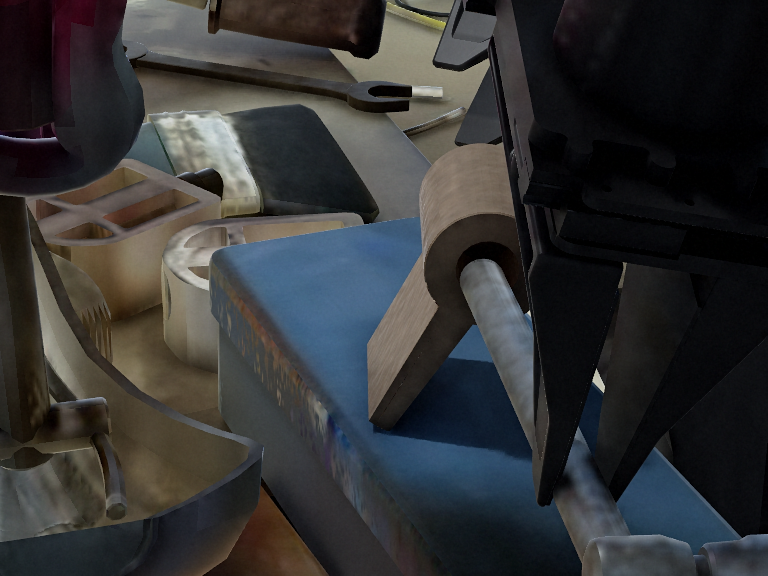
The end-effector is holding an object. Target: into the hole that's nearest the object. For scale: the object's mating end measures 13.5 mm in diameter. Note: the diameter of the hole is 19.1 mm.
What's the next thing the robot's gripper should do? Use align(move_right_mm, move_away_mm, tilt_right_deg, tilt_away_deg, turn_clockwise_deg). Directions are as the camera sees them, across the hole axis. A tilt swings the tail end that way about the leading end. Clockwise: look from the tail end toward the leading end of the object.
align(2.1, -1.7, -7, 5, 0)
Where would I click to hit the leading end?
(481, 278)
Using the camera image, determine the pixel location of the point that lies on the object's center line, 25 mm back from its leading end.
(495, 308)
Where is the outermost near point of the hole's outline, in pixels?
(484, 241)
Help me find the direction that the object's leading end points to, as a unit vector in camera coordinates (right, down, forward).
[-0.13, -0.35, 0.93]
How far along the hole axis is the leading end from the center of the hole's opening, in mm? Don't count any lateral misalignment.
2 mm
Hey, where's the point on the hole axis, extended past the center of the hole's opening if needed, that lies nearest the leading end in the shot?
(487, 272)
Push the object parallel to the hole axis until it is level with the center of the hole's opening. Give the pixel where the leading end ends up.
(481, 276)
